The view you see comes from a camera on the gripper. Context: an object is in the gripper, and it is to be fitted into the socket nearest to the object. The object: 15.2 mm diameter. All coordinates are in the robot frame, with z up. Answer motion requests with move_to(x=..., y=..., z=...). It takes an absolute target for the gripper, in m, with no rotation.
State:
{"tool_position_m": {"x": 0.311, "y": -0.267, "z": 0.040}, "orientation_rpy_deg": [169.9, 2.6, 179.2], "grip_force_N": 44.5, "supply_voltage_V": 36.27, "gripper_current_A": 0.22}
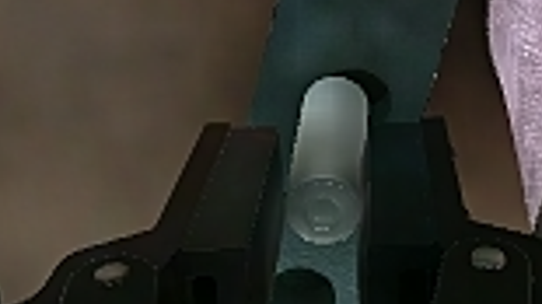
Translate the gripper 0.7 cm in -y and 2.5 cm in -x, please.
move_to(x=0.286, y=-0.274, z=0.040)
